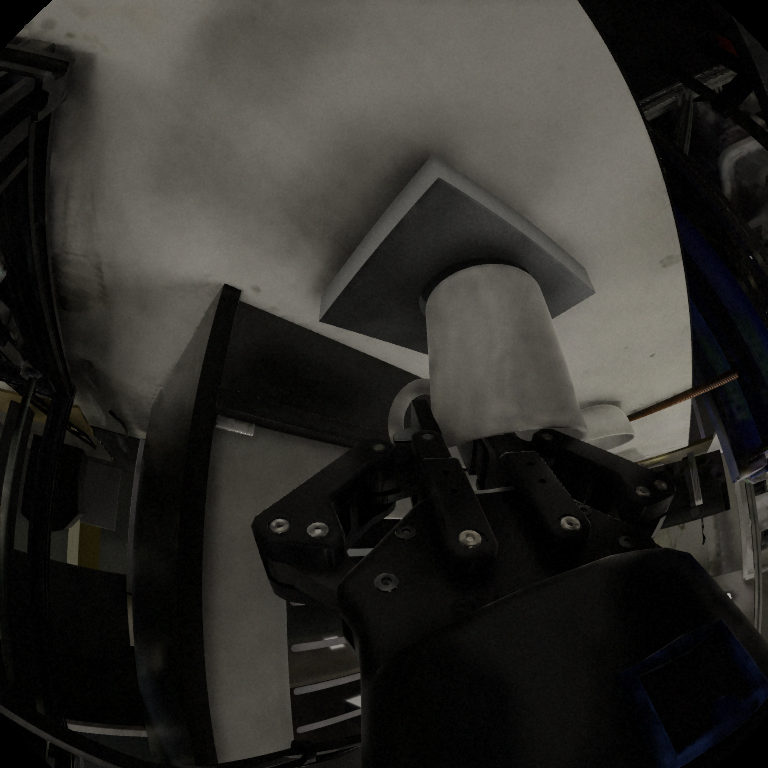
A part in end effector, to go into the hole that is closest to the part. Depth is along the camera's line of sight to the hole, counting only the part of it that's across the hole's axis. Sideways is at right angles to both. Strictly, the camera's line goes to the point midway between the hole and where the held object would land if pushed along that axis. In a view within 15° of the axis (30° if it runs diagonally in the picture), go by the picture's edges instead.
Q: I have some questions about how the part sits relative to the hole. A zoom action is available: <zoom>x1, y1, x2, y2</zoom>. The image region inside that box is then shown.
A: <zoom>290, 220, 610, 540</zoom>
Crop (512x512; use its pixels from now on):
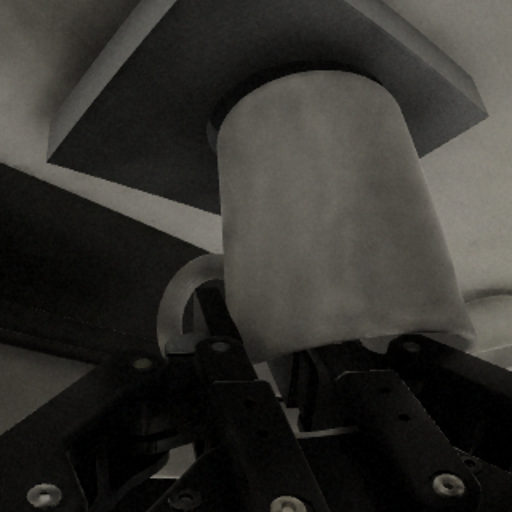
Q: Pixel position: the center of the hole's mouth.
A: (301,126)
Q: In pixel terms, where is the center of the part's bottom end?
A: (308,127)
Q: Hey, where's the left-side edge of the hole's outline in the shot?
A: (210,145)
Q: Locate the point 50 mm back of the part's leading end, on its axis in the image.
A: (336,263)
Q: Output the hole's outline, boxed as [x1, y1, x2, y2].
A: [207, 59, 392, 178]
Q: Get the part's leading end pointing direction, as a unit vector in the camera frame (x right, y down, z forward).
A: [-0.03, -0.91, 0.41]
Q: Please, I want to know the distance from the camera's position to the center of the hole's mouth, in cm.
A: 20.2 cm
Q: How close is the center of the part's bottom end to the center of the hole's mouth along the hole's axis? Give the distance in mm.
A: 6.9 mm
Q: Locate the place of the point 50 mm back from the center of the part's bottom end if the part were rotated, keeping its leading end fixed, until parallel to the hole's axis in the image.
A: (334,263)
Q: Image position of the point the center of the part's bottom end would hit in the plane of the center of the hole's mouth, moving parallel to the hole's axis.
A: (304,112)
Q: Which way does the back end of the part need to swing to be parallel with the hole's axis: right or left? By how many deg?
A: Left, 1°
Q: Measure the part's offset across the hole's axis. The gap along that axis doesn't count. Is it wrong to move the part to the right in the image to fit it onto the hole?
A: Yes
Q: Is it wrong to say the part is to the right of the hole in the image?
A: No
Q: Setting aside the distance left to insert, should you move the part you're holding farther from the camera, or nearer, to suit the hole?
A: Farther
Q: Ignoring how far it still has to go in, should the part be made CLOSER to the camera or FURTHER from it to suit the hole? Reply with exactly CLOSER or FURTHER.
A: FURTHER
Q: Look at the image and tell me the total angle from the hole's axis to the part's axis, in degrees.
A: 1°
